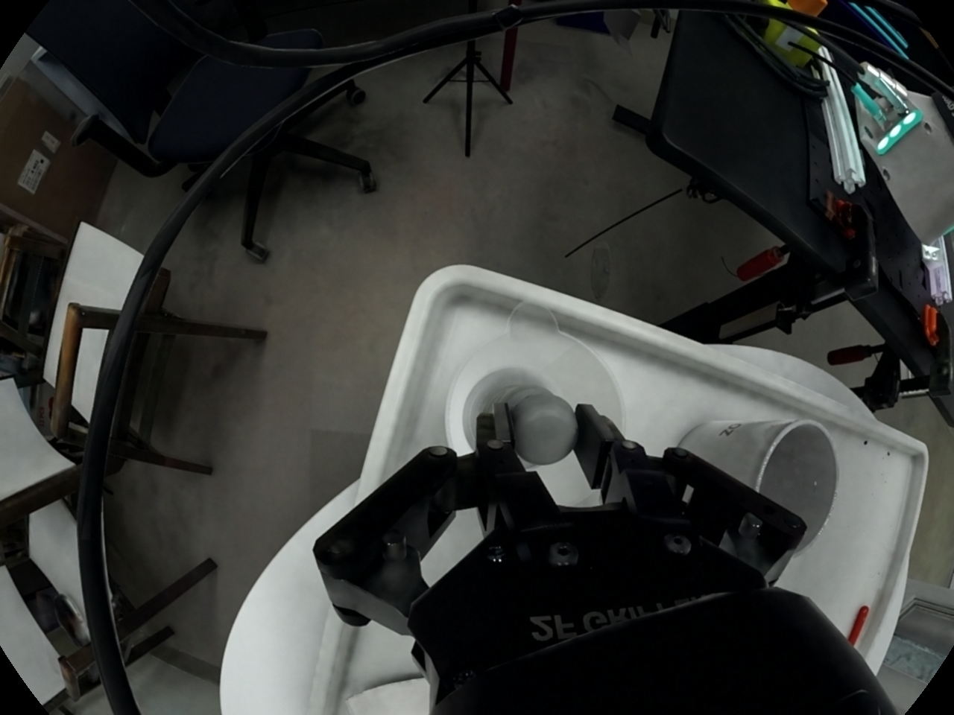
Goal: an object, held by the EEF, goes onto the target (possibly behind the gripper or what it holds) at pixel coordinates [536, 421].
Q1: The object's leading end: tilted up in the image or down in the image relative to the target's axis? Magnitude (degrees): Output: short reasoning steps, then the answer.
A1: Leading end at (541, 426)
10 mm back along its center line: (545, 437)
If it were straight, that would be at (546, 427)
The difference has a component of 9.8 px down in the image
At about 2.4 px/mm, that's 9.8 / 2.4 = 4.1 mm
Its tail end leans asin(4.1 / 10) = 24° that way, so its leading end points up in the image
Final answer: Up, 24°
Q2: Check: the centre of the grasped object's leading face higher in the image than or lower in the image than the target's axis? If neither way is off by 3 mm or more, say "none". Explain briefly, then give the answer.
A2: Leading end at (541, 426), target at (536, 421)
Gap along the axis ≈ 10.5 mm
Pushed straight on, it lands at (537, 425)
Its miss has a component of 4.8 px down in the image
Scale that way ≈ 2.14 px/mm
Offset = 4.8 / 2.14 = 2.2 mm
Final answer: none
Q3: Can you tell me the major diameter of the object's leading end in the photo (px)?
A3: 71 px
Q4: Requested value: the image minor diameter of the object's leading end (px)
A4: 62 px
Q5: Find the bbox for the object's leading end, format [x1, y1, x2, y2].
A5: [506, 393, 576, 456]
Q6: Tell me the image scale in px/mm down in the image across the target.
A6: 2.1
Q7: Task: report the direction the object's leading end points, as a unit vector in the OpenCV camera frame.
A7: [0.00, -0.27, 0.96]
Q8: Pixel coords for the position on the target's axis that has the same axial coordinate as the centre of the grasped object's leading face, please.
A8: (540, 421)
